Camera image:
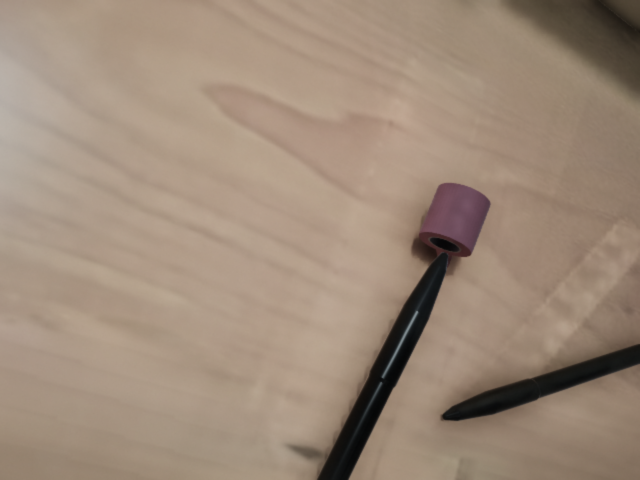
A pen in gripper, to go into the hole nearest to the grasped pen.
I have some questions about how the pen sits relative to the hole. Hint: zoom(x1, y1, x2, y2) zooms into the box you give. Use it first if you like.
zoom(370, 170, 530, 330)
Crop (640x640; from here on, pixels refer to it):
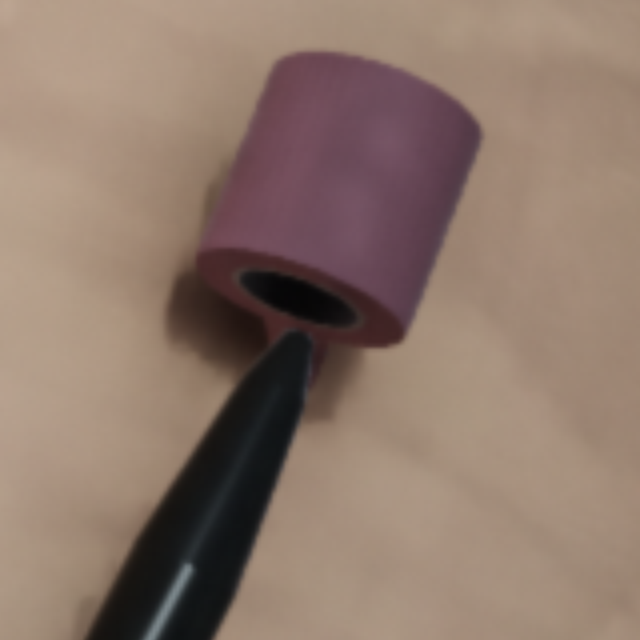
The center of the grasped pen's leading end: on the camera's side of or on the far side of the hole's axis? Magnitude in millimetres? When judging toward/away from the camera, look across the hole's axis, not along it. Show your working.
Leading end at (301, 332), hole at (298, 299)
Gap along the axis ≈ 4.8 mm
Pushed straight in, it lands at (324, 274)
Its miss has a component of 32.1 px towards the camera
Scale that way ≈ 4.05 px/mm
Offset = 32.1 / 4.05 = 7.9 mm
Answer: 7.9 mm to the camera's side
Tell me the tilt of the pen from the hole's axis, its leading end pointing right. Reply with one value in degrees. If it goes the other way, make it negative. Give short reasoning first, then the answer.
Leading end at (301, 332)
10 mm back along its center line: (243, 451)
If it were straight, that would be at (253, 455)
The difference has a component of 10.7 px left
At about 14.06 px/mm, that's 10.7 / 14.06 = 0.8 mm
Its back end leans asin(0.8 / 10) = 5° that way, so its leading end points right
Answer: 5
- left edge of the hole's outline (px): (239, 276)
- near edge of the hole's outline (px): (305, 281)
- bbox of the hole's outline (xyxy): [239, 270, 358, 327]
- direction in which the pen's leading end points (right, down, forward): [0.47, -0.86, 0.19]
